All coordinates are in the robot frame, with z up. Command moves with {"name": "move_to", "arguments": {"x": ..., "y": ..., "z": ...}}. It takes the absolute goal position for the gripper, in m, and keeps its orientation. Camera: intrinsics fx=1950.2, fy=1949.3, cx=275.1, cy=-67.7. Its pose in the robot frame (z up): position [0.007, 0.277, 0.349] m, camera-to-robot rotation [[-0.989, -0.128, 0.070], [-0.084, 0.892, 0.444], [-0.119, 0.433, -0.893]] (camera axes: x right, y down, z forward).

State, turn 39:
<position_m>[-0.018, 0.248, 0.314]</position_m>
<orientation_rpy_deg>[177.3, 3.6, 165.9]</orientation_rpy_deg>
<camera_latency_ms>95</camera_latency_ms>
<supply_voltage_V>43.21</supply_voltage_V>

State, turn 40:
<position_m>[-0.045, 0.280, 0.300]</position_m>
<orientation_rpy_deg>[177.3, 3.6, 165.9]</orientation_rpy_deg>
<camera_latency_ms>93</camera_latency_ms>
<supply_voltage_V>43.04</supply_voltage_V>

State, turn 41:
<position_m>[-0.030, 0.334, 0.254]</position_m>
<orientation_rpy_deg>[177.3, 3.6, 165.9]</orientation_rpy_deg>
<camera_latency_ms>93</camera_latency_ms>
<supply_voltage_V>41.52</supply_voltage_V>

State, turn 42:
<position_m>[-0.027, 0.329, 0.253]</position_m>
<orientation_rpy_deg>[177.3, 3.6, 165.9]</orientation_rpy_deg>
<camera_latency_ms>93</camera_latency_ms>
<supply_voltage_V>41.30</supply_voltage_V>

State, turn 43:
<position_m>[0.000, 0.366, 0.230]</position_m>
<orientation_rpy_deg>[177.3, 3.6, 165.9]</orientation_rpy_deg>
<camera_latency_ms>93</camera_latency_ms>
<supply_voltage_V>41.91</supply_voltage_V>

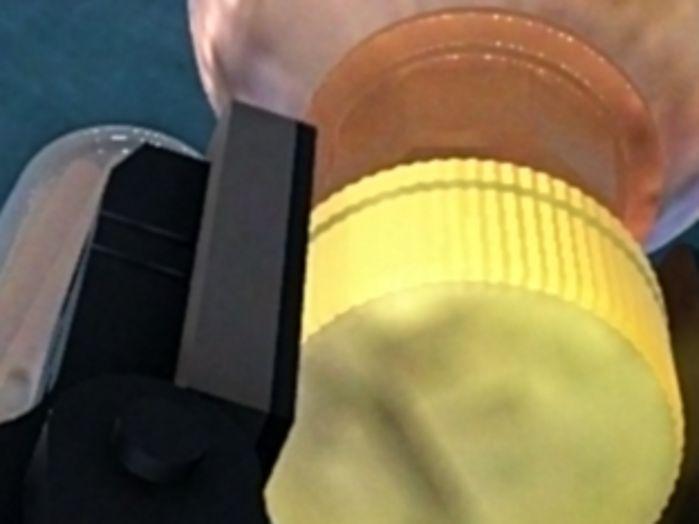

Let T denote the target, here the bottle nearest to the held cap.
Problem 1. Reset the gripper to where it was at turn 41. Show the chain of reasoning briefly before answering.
Now at [0.000, 0.366, 0.230]
Move by [-0.030, -0.032, 0.024]
x: 0.000 - 0.030 = -0.030
y: 0.366 - 0.032 = 0.334
z: 0.230 + 0.024 = 0.254
Answer: {"name": "move_to", "arguments": {"x": -0.030, "y": 0.334, "z": 0.254}}
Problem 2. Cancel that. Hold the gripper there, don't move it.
{"name": "move_to", "arguments": {"x": 0.000, "y": 0.366, "z": 0.230}}
